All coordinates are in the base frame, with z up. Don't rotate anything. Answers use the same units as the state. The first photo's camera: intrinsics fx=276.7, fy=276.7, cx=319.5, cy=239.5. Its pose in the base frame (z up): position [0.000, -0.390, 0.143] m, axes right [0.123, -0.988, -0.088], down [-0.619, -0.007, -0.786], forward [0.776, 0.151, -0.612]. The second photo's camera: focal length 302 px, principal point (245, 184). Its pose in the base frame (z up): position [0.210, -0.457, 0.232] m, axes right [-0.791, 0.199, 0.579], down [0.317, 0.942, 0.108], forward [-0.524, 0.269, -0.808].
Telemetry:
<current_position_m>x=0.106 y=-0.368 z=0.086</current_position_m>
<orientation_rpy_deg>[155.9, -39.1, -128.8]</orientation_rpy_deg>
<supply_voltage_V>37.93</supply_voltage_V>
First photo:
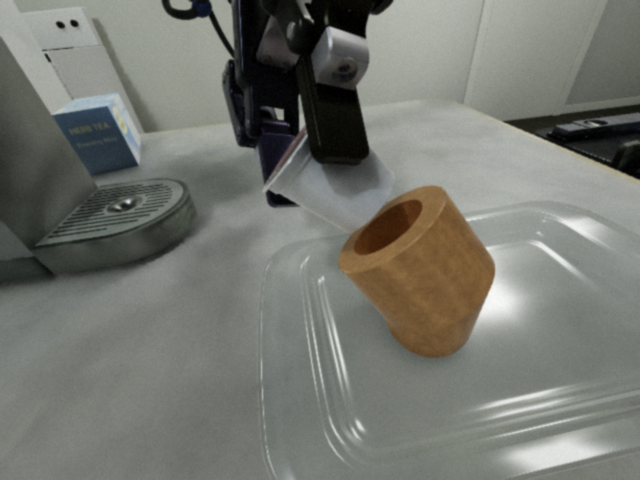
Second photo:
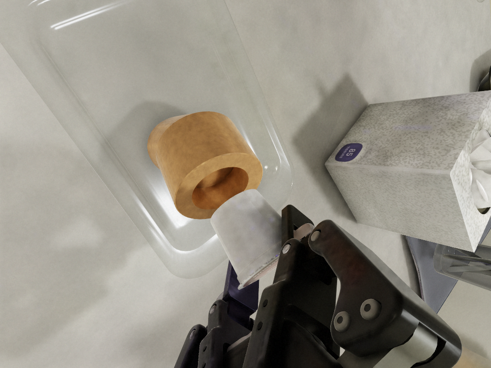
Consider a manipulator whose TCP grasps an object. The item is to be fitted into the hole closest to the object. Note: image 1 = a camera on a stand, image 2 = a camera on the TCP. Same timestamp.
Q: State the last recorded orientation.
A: [155.9, -39.1, -128.8]
